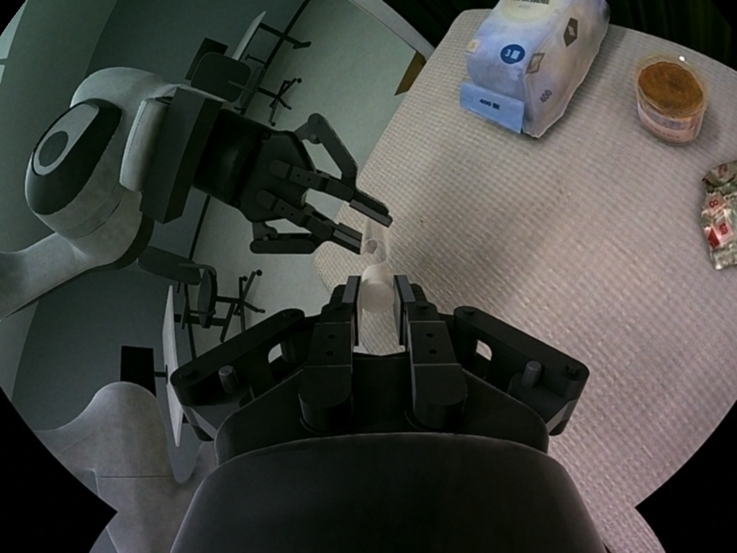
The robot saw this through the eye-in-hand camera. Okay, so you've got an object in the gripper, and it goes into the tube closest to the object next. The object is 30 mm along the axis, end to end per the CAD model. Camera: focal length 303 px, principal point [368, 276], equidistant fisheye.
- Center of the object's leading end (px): [376, 276]
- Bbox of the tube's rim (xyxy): [362, 239, 388, 264]
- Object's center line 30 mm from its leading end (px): [377, 298]
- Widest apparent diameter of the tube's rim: 26 px
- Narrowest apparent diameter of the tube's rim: 24 px
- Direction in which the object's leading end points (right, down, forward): [0.01, -0.39, 0.92]
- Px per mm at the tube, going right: 1.5
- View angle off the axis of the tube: 19°
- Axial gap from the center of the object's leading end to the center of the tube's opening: 24 mm
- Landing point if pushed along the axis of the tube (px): [376, 262]
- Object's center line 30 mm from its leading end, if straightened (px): [376, 298]
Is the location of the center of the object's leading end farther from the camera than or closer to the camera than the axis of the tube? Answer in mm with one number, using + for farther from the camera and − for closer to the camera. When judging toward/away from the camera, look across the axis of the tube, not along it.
7
